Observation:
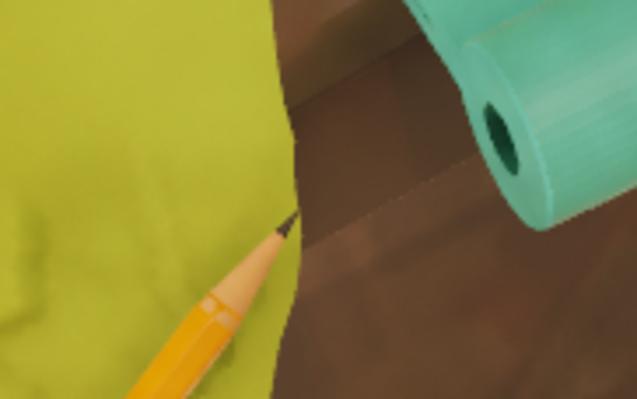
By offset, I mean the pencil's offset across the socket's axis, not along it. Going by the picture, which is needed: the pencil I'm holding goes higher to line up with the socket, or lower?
lower
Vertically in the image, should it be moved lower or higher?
Lower
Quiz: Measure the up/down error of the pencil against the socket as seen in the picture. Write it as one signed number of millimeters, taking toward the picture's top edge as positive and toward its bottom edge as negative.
+3.6 mm
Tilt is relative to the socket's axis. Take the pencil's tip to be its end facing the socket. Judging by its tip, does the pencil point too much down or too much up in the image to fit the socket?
up
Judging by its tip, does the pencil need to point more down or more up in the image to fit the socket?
down
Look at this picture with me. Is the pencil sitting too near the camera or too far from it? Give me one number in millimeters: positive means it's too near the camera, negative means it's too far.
-2.8 mm
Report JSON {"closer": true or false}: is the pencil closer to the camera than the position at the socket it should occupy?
{"closer": false}
